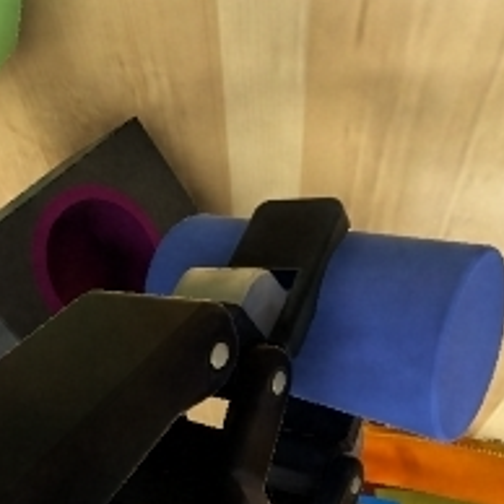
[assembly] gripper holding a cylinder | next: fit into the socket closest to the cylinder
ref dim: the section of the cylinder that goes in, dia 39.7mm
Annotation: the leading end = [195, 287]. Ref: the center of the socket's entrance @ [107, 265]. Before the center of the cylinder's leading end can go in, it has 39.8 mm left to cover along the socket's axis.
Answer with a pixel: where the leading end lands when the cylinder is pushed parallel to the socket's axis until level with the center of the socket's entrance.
[110, 311]
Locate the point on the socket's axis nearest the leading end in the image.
[190, 234]
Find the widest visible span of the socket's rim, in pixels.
137
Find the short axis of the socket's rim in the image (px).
108
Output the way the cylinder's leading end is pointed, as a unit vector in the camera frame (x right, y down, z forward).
[-0.77, -0.20, 0.61]
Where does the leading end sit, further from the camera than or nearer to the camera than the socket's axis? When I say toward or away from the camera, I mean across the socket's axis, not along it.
Nearer
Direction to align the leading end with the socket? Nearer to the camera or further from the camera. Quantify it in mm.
4.5 mm further
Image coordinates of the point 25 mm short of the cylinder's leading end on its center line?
[270, 305]
